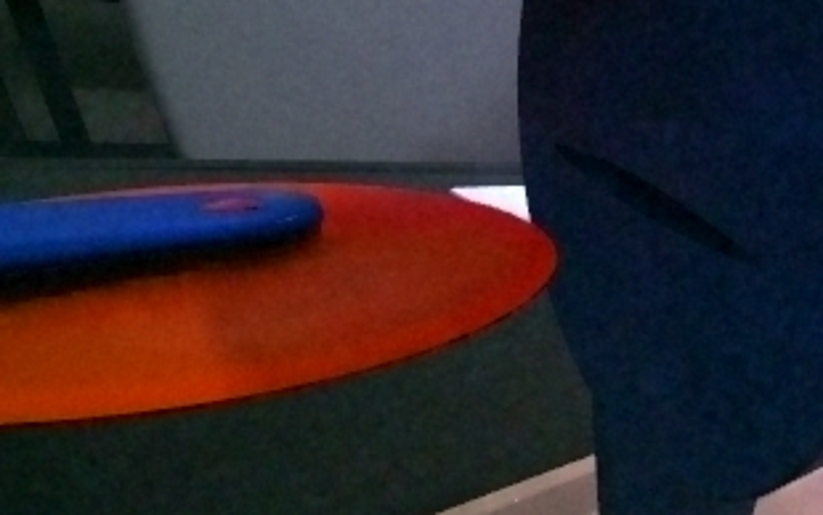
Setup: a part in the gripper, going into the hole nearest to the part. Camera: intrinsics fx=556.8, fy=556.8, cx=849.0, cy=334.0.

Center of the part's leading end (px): (541, 231)
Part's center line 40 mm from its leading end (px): (109, 278)
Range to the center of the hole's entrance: 8.2 cm
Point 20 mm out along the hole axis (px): (461, 195)
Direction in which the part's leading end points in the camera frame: [0.70, -0.24, 0.68]
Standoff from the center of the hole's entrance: 7 mm
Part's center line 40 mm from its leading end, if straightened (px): (99, 256)
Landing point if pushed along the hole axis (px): (588, 228)
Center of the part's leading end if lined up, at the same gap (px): (584, 194)

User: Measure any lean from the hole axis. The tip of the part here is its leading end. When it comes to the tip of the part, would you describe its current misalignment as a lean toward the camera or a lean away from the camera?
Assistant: Toward

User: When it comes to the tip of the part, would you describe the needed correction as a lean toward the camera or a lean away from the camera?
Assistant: Away

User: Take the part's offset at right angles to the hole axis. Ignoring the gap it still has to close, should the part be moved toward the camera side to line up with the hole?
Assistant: Yes

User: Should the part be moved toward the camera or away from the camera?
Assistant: toward the camera

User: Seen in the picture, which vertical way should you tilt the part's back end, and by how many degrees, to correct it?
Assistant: Up, 3°

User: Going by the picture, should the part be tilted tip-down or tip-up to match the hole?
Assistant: tip-down
